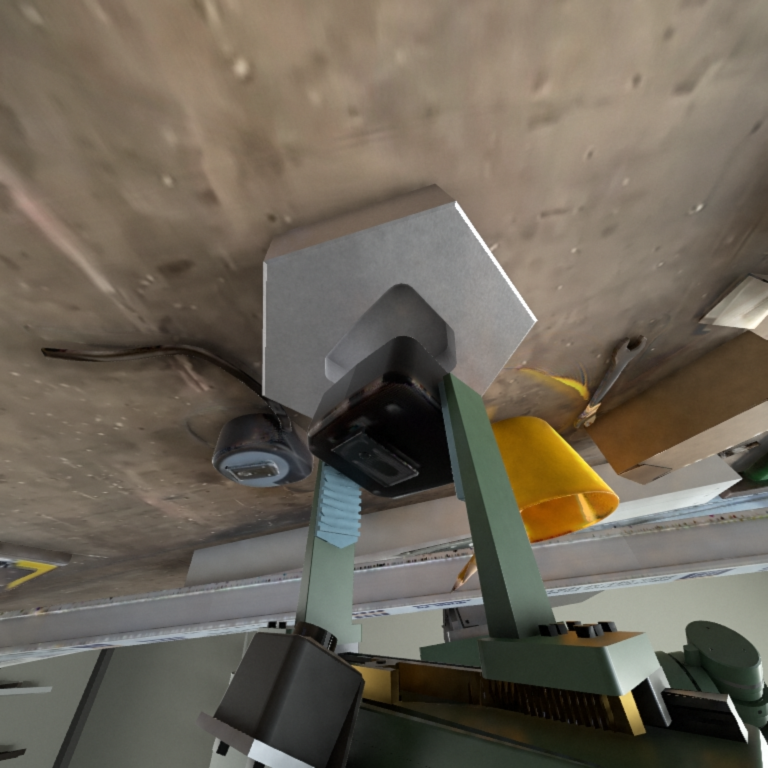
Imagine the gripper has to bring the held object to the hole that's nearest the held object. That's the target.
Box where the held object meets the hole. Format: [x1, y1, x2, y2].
[270, 160, 590, 480]
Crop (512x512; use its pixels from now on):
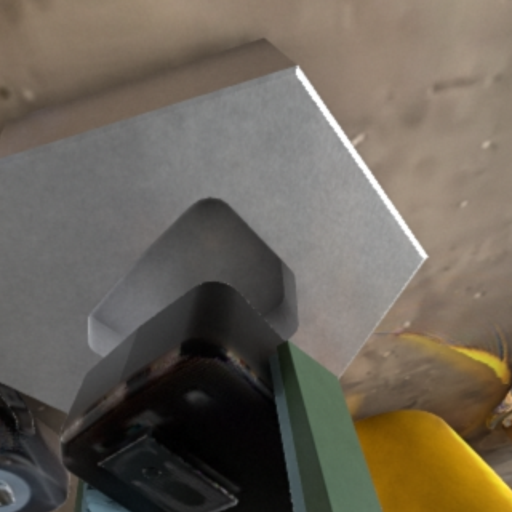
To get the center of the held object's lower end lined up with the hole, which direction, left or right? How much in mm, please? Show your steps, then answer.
Leading end at (203,399), hole at (199,319)
Gap along the axis ≈ 34.9 mm
Pushed straight in, it lands at (189,330)
Its miss has a component of 11.7 px left
Scale that way ≈ 2.63 px/mm
Offset = 11.7 / 2.63 = 4.4 mm
Final answer: right, 4.4 mm
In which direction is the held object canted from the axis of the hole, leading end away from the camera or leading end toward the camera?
away
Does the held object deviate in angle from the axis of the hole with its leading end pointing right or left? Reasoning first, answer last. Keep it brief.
Leading end at (203,399)
30 mm back along its center line: (190,476)
If it were straight, that would be at (220,478)
The difference has a component of 28.5 px left
At about 3.51 px/mm, that's 28.5 / 3.51 = 8.1 mm
Its rear end leans asin(8.1 / 30) = 16° that way, so its leading end points right
Final answer: right
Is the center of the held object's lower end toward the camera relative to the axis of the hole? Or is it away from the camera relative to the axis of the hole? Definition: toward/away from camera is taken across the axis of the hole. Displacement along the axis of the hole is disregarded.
away
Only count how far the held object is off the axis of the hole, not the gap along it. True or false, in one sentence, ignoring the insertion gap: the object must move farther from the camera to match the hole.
False, it must not move farther from the camera.
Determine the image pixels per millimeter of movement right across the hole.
2.7
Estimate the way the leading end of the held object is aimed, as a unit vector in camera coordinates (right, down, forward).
[0.16, -0.67, 0.73]
